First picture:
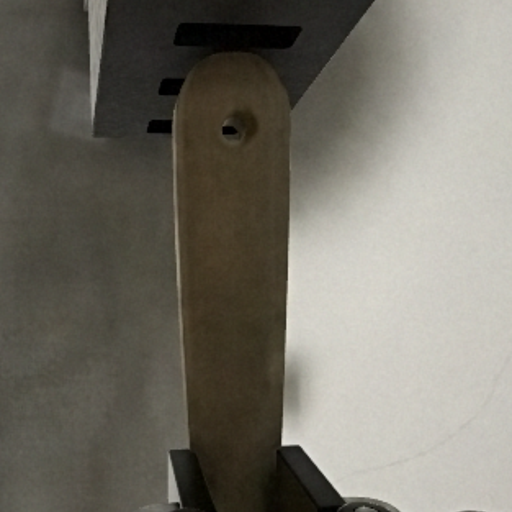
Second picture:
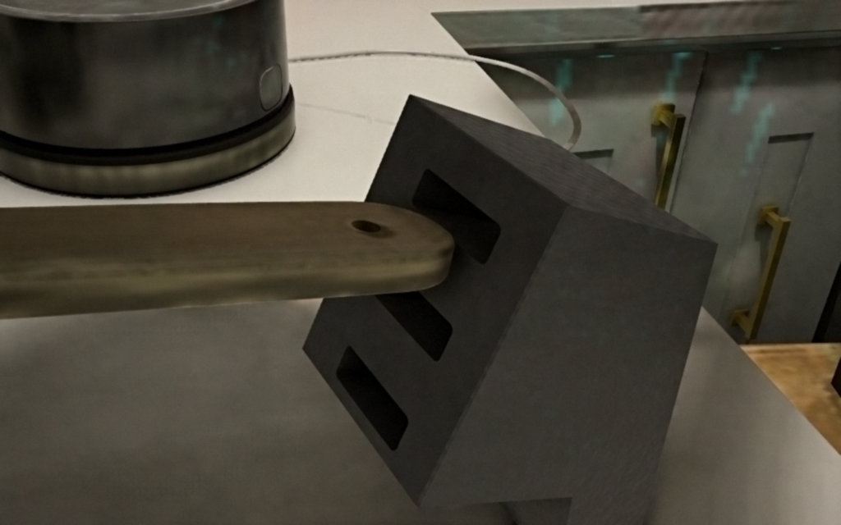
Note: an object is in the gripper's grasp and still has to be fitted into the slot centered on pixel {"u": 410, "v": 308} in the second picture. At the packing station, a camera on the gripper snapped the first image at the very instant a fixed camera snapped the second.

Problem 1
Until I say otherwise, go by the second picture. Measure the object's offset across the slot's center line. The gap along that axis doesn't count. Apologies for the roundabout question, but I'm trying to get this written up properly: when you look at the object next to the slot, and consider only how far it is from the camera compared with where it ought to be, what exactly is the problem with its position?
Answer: It's too close to the camera
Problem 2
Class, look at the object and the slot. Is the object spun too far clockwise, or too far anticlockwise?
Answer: anticlockwise
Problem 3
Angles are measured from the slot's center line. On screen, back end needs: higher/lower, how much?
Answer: Higher, 11°
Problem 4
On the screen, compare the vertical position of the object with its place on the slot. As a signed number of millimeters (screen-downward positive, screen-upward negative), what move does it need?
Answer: +15 mm
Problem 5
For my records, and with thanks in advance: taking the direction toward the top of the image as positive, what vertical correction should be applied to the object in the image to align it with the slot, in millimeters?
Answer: -15 mm
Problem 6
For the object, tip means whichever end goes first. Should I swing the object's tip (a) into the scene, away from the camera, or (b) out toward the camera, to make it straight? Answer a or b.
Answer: a
